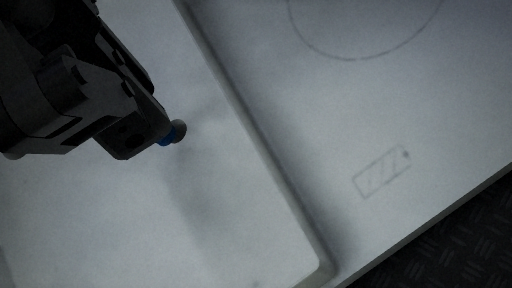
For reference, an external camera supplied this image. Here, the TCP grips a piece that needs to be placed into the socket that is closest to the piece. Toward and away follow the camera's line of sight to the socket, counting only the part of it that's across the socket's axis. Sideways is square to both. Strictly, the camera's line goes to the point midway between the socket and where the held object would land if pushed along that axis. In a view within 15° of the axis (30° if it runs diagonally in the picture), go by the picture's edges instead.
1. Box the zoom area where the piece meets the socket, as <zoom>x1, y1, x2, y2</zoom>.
<zoom>130, 80, 230, 180</zoom>
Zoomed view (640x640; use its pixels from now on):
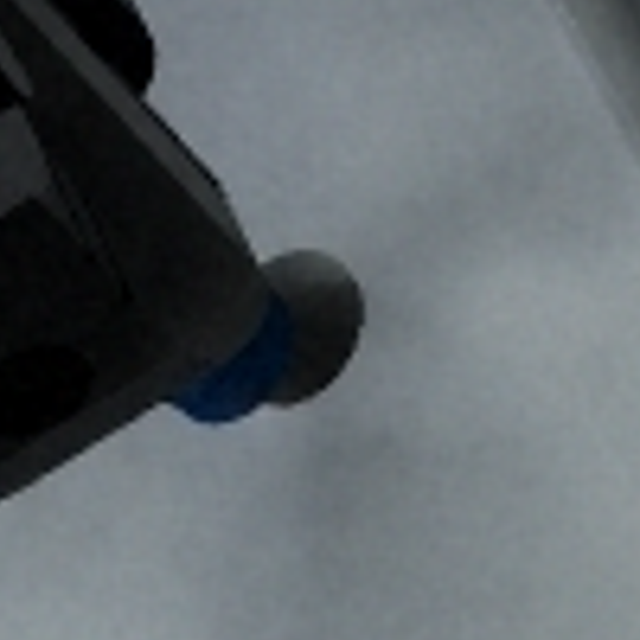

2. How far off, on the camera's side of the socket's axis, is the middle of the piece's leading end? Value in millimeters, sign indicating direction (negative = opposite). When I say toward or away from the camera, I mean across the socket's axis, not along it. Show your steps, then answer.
Leading end at (233, 355), socket at (290, 327)
Gap along the axis ≈ 6.9 mm
Pushed straight in, it lands at (300, 394)
Its miss has a component of 43.2 px nearer to the camera
Scale that way ≈ 14.27 px/mm
Offset = 43.2 / 14.27 = 3.0 mm
So: 3.0

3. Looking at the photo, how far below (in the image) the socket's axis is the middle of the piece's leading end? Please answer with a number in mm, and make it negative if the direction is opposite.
2.9
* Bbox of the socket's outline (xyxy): [222, 251, 360, 404]
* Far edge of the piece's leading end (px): (182, 325)
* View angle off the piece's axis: 41°
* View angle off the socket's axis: 38°
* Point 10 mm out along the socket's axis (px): (192, 268)
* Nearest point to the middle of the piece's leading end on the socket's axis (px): (223, 286)
